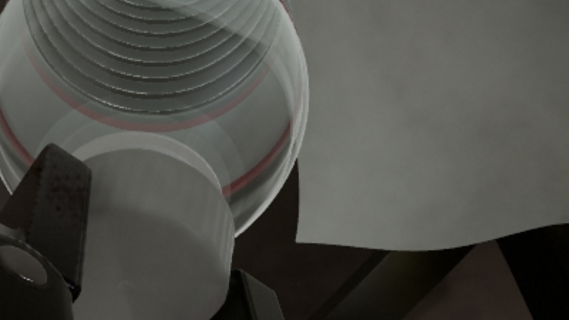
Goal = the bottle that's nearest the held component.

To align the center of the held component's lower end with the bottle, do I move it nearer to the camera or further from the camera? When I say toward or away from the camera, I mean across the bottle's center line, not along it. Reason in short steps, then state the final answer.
Leading end at [139, 230], bottle at [136, 209]
Gap along the axis ≈ 16.6 mm
Pushed straight on, it lands at [144, 167]
Its miss has a component of 42.6 px nearer to the camera
Scale that way ≈ 5.05 px/mm
Offset = 42.6 / 5.05 = 8.4 mm
Final answer: Further
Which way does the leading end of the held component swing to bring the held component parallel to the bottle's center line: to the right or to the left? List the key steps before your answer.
Leading end at [139, 230]
10 mm back along its center line: [129, 274]
If it were straight, that would be at [136, 275]
The difference has a component of 7.3 px to the left
At about 7.37 px/mm, that's 7.3 / 7.37 = 1.0 mm
Its tail end leans asin(1.0 / 10) = 6° that way, so its leading end points to the right
Final answer: Left
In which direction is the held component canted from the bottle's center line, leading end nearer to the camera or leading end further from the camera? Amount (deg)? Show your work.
Leading end at [139, 230]
10 mm back along its center line: [129, 274]
If it were straight, that would be at [136, 275]
The difference has a component of 0.2 px nearer to the camera
At about 5.62 px/mm, that's 0.2 / 5.62 = 0.0 mm
Its tail end leans asin(0.0 / 10) = 0° that way
Final answer: 0°
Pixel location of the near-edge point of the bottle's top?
[142, 135]
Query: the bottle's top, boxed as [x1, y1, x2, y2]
[50, 135, 222, 275]
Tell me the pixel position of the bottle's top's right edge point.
[223, 216]
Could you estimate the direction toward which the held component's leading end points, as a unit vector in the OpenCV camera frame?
[0.12, -0.58, 0.80]
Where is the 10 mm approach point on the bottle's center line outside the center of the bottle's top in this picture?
[133, 247]
